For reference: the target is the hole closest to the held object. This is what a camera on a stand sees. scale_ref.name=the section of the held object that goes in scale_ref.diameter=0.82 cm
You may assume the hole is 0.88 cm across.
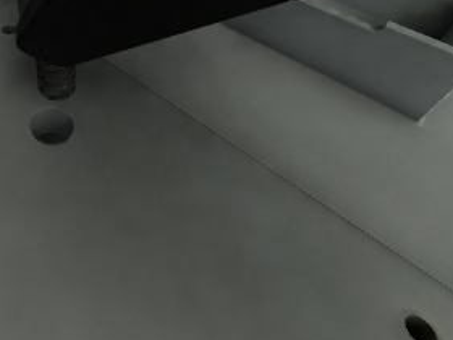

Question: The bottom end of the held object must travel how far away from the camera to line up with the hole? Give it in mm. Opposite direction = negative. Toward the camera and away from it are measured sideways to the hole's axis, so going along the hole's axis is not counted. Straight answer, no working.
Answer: -9.7

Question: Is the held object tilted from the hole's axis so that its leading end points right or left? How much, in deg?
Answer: right, 4°

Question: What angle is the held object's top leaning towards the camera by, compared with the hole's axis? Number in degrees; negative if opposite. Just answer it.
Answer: 0
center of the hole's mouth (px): (51, 124)
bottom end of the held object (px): (56, 87)
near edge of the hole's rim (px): (50, 143)
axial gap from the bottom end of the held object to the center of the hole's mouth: 0.5 mm
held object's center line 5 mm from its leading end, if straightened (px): (57, 72)
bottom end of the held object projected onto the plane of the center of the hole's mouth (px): (56, 89)
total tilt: 4°
